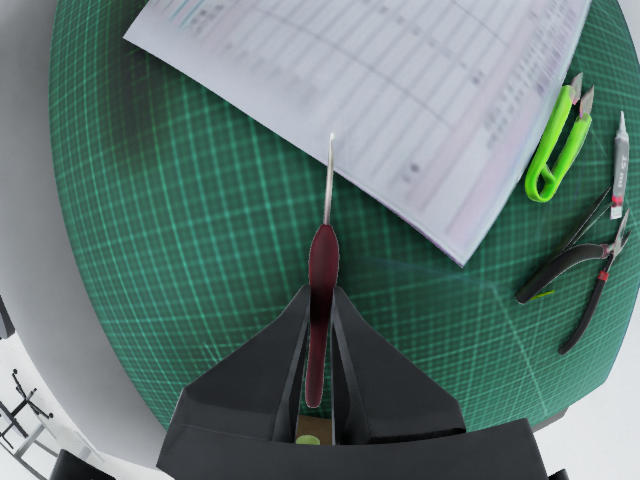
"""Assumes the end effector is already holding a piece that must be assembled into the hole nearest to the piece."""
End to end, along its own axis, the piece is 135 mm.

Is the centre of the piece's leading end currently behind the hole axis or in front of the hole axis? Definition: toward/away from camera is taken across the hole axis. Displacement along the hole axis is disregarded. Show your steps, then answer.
Leading end at [312, 405], hole at [307, 442]
Gap along the axis ≈ 29.3 mm
Pushed straight in, it lands at [311, 434]
Its miss has a component of 8.7 px away from the viewer
Scale that way ≈ 1.28 px/mm
Offset = 8.7 / 1.28 = 6.8 mm
Answer: Behind
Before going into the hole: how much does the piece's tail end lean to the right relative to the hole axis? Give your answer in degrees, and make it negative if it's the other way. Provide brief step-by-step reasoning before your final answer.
Leading end at [312, 405]
50 mm back along its center line: [318, 334]
If it were straight, that would be at [316, 334]
The difference has a component of 1.9 px to the right
At about 2.24 px/mm, that's 1.9 / 2.24 = 0.8 mm
Its tail end leans asin(0.8 / 50) = 1° that way, so its leading end points to the left
Answer: +1
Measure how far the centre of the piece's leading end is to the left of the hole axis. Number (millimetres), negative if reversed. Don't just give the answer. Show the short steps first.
Leading end at [312, 405], hole at [307, 442]
Gap along the axis ≈ 29.3 mm
Pushed straight in, it lands at [311, 434]
Its miss has a component of 3.1 px to the right
Scale that way ≈ 1.67 px/mm
Offset = 3.1 / 1.67 = 1.9 mm
Answer: -1.9
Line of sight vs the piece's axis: 40°
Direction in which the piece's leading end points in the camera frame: [-0.06, 0.96, 0.26]
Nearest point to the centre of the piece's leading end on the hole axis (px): [309, 414]
